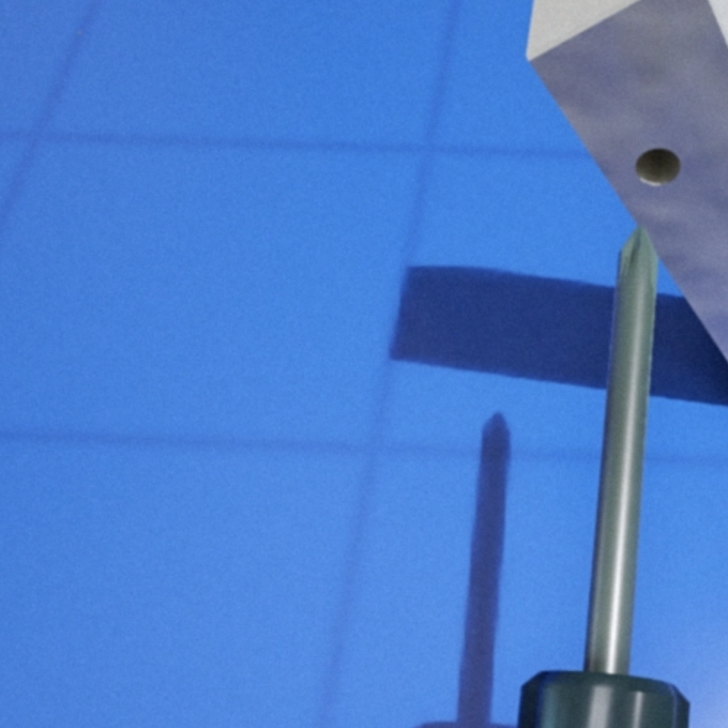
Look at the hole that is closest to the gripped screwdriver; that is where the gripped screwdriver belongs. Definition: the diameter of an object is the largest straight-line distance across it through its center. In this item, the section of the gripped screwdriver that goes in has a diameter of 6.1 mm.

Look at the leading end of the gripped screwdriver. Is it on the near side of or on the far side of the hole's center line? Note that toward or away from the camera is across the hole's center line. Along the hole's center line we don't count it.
Far side

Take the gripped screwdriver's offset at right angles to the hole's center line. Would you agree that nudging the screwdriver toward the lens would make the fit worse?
No

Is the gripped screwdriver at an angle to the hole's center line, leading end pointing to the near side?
Yes

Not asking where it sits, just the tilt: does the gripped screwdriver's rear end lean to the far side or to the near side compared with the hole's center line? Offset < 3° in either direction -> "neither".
Far side

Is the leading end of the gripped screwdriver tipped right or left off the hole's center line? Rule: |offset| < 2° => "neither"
neither

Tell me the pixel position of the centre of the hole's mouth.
[657, 167]

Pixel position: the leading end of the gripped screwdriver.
[640, 228]

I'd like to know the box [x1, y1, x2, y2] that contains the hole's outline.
[635, 148, 680, 185]

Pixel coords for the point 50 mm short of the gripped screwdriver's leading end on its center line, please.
[616, 541]

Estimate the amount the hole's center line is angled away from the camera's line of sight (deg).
42°

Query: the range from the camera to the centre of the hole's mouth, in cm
13.8 cm

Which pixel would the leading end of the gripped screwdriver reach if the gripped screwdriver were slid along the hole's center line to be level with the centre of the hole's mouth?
[642, 181]

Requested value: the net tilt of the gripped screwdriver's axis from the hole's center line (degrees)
8°
